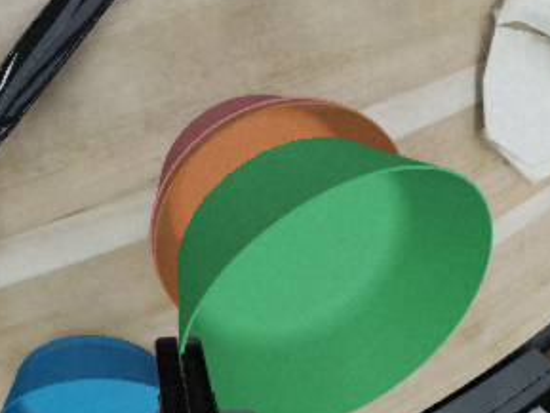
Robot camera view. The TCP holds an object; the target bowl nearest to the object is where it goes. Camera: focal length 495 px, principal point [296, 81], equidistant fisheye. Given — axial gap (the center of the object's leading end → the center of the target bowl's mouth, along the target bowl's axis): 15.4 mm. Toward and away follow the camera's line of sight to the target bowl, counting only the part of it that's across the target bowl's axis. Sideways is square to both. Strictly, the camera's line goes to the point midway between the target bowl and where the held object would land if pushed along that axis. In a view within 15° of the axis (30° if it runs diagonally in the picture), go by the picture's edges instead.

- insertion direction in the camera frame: [-0.40, -0.24, 0.89]
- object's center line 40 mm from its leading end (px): [346, 310]
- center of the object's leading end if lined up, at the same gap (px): [307, 253]
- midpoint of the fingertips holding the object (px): [180, 355]
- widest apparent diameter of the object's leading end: 239 px
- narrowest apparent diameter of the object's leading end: 168 px
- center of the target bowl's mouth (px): [292, 234]
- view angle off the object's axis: 46°
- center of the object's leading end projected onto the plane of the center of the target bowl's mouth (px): [280, 226]
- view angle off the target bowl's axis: 39°
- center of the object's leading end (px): [295, 245]
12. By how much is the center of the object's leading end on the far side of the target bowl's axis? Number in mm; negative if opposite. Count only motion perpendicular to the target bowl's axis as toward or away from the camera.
-7.4
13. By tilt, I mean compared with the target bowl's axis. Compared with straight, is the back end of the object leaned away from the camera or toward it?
Away from the camera
